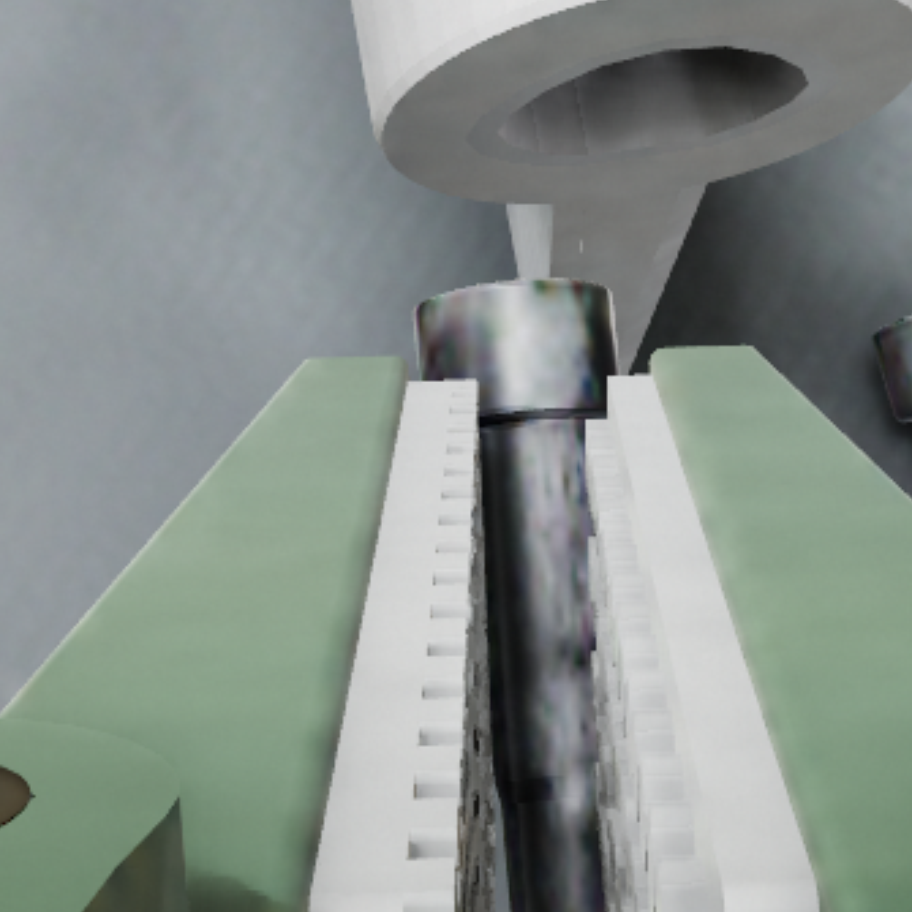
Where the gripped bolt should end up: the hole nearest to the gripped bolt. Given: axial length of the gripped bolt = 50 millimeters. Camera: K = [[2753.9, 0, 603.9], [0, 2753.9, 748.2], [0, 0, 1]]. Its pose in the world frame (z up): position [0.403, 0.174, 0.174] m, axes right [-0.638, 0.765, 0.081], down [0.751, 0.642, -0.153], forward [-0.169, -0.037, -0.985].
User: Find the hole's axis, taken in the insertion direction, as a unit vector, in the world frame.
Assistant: [-0.64, -0.76, 0.00]
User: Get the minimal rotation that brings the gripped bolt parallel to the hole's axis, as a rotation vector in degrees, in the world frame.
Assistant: [4, -3, 4]
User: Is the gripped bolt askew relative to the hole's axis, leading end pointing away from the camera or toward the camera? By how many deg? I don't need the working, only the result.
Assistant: 4° toward
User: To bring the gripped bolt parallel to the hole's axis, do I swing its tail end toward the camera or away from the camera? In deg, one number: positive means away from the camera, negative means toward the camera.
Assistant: -4
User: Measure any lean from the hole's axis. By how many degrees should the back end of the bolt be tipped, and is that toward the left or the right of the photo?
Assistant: 5°, toward the right.
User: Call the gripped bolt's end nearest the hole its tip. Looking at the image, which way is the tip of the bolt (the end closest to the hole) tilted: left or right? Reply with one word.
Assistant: right
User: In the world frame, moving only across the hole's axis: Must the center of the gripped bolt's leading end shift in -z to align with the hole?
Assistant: No
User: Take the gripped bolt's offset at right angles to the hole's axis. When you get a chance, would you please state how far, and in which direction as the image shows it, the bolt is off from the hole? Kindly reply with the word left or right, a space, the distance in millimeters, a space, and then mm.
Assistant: left 8 mm
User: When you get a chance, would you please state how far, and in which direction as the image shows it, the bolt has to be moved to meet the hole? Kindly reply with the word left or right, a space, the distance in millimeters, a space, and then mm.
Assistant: right 8 mm
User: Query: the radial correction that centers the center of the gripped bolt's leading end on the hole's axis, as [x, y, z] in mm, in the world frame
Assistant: [-6.2, 5.2, 0.7]
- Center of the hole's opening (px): (655, 100)
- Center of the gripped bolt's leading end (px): (512, 291)
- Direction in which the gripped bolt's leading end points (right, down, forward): [-0.10, -0.99, 0.06]
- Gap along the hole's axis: 8 mm
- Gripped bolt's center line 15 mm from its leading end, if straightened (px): (568, 606)
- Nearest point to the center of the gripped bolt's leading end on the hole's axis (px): (685, 262)
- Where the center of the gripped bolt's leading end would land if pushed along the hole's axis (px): (483, 130)
